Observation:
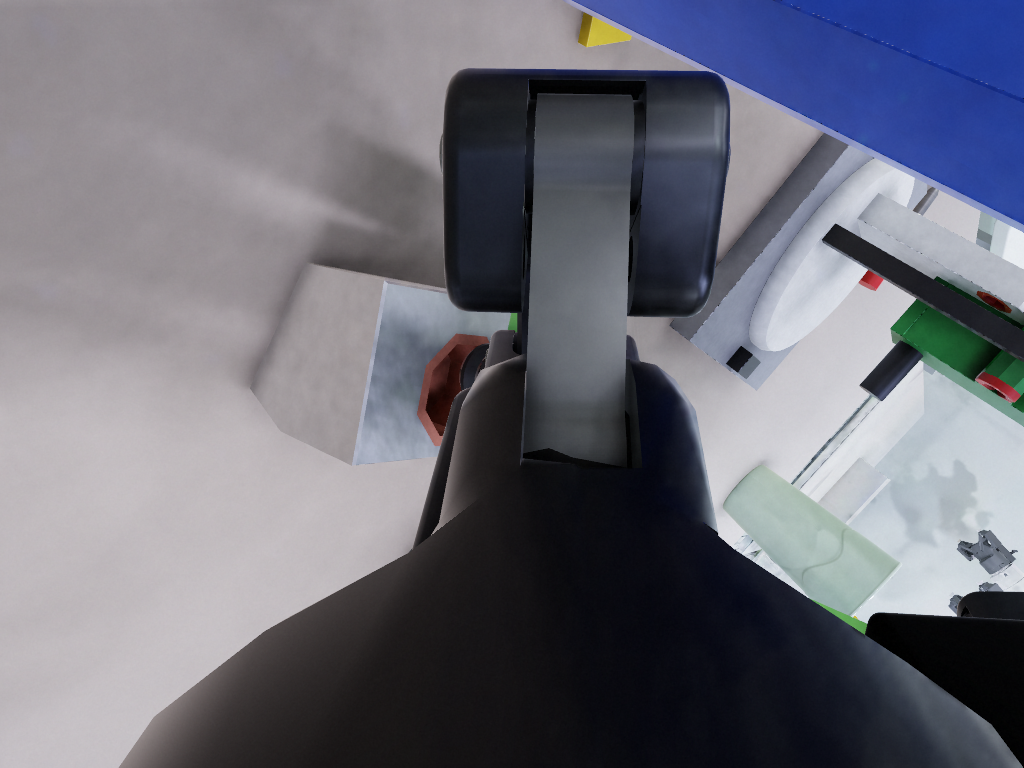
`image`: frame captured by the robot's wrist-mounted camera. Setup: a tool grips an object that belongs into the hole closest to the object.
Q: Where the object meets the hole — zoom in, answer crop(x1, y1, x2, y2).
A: crop(380, 230, 630, 480)
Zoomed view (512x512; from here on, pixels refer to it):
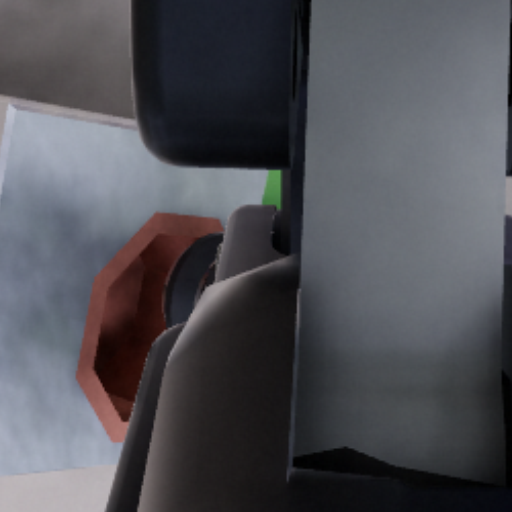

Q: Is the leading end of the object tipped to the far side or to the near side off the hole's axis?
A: Far side

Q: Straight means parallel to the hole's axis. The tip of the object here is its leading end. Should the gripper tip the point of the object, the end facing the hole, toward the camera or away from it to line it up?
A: Toward the camera

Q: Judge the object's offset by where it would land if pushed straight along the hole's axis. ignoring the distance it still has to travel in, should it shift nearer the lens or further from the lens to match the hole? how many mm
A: nearer the lens, 3 mm

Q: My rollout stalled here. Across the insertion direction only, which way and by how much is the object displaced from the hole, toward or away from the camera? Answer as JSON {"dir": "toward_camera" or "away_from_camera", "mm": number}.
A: {"dir": "away_from_camera", "mm": 3}

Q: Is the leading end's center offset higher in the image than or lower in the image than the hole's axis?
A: Higher

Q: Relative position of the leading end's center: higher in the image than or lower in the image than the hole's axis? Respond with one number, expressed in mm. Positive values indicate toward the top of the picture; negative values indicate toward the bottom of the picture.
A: 6
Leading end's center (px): (198, 290)
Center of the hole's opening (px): (166, 328)
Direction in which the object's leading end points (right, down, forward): [-0.73, -0.23, 0.64]

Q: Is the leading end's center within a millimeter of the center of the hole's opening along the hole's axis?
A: Yes
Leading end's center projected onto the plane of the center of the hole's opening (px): (195, 289)
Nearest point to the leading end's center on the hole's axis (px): (169, 329)
